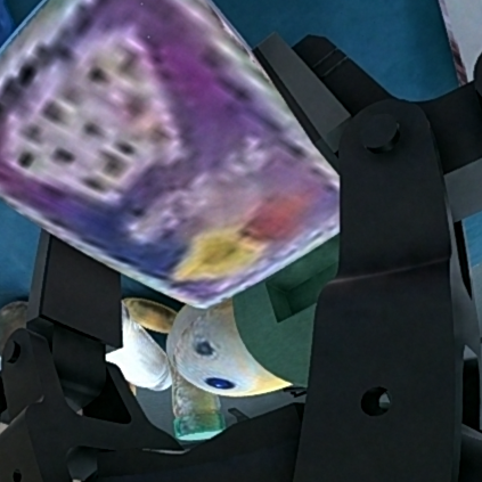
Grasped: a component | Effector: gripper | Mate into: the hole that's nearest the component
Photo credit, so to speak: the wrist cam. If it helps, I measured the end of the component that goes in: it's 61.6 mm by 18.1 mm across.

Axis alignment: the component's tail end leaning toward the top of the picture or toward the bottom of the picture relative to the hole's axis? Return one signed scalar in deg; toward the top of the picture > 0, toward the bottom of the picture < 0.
-1
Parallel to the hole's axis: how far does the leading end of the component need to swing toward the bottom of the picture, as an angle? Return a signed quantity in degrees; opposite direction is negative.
1
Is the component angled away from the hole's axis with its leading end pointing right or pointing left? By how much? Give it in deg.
Left, 1°
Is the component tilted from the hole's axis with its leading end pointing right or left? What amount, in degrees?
Left, 1°
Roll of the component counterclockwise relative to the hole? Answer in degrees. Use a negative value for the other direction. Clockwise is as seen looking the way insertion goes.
1
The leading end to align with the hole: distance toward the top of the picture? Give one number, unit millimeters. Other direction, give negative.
14
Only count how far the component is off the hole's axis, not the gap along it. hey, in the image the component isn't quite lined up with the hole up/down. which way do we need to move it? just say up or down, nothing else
up
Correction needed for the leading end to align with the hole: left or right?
Left
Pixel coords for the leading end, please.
(277, 245)
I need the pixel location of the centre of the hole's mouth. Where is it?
(333, 266)
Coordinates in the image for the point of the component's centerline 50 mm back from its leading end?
(167, 161)
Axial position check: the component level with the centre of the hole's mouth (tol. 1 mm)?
No
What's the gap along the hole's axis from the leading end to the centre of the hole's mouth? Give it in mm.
56 mm
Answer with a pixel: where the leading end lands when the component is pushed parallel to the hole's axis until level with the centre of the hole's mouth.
(347, 291)
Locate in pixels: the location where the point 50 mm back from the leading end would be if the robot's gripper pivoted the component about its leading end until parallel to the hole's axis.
(164, 159)
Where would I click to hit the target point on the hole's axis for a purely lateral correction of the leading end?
(263, 213)
